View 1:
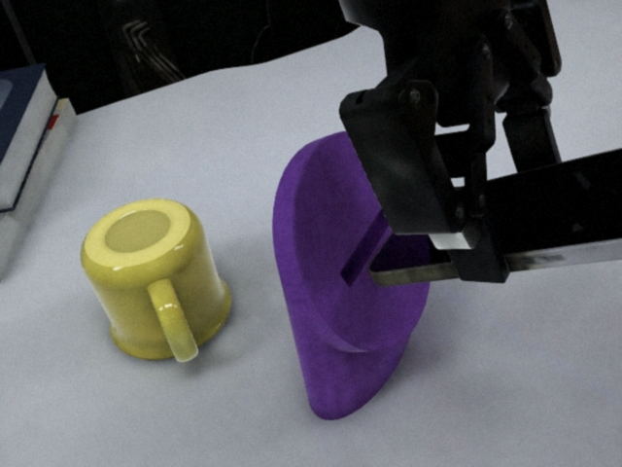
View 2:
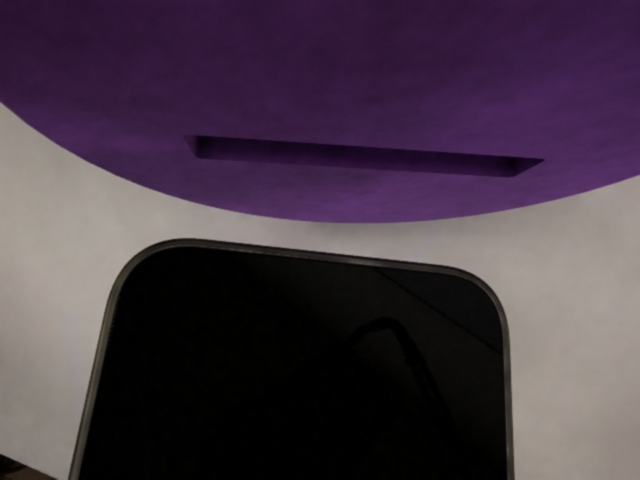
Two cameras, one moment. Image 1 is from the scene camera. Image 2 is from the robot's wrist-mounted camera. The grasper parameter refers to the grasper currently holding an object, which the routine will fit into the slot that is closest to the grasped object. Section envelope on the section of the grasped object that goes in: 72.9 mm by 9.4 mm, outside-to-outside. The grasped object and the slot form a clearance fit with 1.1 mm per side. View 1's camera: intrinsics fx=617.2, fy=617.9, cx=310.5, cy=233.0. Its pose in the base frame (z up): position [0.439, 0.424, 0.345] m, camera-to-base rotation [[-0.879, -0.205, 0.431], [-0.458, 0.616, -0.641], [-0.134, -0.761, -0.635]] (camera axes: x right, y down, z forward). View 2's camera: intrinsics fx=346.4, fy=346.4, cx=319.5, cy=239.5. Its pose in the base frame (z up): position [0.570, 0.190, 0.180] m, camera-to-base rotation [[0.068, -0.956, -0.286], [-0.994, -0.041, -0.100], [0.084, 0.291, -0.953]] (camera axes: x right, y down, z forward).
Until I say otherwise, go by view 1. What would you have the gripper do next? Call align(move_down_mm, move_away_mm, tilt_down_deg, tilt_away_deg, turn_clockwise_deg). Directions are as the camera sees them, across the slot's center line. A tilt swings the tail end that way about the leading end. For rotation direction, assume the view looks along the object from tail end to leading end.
align(-3.3, 8.9, 0, 5, -2)
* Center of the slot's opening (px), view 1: (371, 238)
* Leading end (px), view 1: (393, 240)
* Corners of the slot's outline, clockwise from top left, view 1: (390, 194), (398, 209), (349, 288), (339, 273)
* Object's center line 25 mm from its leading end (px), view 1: (429, 233)
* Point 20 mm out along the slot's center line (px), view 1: (398, 233)
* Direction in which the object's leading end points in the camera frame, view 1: [-0.67, 0.15, 0.73]
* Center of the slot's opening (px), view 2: (367, 158)
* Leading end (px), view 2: (323, 255)
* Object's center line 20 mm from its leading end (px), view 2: (314, 360)
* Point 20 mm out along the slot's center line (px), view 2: (367, 249)
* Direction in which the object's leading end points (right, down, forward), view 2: [0.09, -0.97, 0.22]
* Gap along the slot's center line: 22 mm
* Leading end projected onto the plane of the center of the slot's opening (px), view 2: (326, 152)
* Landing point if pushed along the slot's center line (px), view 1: (363, 246)
